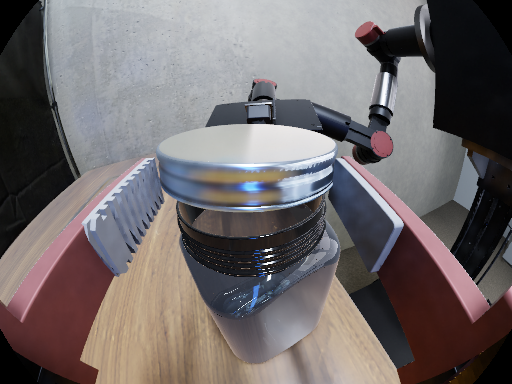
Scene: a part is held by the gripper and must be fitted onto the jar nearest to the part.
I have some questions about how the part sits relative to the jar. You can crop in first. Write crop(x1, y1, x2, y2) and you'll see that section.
crop(120, 100, 370, 350)
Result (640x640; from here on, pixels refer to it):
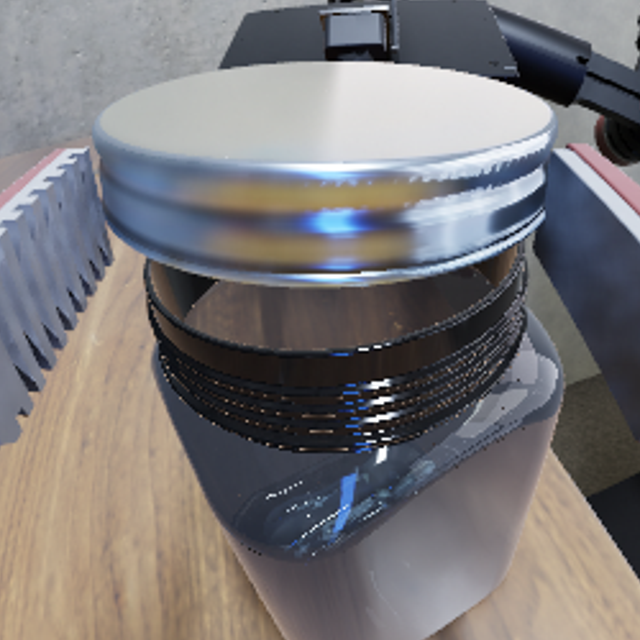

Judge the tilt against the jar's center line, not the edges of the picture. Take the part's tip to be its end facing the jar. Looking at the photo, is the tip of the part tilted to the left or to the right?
To the left.

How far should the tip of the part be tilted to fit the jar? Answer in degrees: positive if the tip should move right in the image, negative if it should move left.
+5°

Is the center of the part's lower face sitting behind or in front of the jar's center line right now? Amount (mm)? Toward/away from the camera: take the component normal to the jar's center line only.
in front, 0.2 mm

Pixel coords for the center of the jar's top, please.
[330, 228]

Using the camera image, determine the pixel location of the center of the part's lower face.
[326, 172]

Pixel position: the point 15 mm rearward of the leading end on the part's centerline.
[325, 94]

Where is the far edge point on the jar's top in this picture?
[324, 164]

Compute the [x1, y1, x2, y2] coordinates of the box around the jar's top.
[142, 162, 524, 354]

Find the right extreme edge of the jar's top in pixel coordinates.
[514, 209]

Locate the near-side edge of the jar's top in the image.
[344, 354]

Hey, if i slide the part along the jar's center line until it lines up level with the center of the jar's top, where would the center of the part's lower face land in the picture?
[332, 228]
